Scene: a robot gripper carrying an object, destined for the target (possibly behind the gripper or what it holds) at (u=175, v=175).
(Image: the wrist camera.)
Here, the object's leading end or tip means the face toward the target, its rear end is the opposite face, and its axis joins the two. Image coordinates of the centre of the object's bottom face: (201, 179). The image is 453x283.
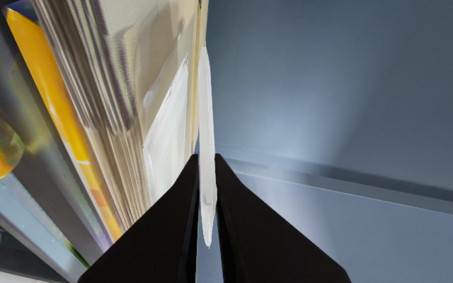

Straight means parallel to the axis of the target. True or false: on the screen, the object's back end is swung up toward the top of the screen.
True
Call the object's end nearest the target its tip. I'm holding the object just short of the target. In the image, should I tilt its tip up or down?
Up
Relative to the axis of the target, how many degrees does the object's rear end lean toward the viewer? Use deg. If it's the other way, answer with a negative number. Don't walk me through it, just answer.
-0.3
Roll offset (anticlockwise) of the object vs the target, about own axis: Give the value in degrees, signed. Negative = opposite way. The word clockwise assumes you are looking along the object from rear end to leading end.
12.4
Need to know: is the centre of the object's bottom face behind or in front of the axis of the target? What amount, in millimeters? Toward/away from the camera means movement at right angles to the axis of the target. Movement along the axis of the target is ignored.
Hard to tell from this view: probably between 40 mm in front and 11 mm in front. I'd look again from closer, or from another side.
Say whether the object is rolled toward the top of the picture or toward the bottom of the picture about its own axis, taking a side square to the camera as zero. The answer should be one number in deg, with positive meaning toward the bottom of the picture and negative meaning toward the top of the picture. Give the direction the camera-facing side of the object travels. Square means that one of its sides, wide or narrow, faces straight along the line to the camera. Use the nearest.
-19.2
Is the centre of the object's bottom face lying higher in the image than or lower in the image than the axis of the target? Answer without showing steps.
higher
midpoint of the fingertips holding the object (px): (206, 162)
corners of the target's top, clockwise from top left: (189, 64), (183, 185), (165, 254), (154, 150)
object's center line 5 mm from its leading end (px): (207, 179)
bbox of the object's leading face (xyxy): [195, 64, 204, 246]
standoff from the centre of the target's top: 25 mm
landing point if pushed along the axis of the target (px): (173, 173)
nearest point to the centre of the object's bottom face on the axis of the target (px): (201, 181)
